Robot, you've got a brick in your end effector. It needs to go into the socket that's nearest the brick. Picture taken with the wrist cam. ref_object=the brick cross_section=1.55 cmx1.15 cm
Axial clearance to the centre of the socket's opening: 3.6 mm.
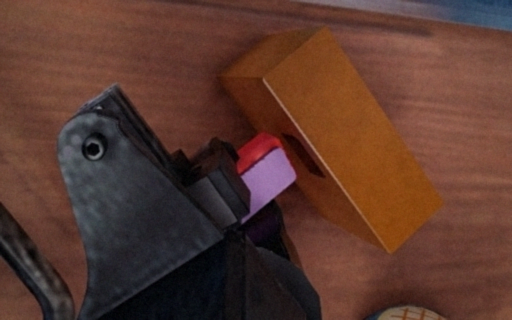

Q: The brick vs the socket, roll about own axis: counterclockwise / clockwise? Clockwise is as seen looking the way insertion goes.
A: Clockwise
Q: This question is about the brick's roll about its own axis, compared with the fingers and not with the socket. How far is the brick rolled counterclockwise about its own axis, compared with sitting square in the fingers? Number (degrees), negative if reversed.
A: -14
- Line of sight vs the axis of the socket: 77 degrees
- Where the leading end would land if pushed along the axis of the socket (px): (291, 147)
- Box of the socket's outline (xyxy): [280, 132, 328, 179]
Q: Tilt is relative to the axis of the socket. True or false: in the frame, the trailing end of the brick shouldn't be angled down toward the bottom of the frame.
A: False
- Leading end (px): (282, 154)
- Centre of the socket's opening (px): (303, 155)
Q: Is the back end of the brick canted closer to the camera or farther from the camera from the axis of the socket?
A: Closer
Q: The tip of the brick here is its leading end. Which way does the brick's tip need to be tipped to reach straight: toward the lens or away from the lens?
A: Toward the lens, by 5°.
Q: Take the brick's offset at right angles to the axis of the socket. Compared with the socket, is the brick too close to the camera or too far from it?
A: Too far
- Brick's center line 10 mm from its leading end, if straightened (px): (258, 175)
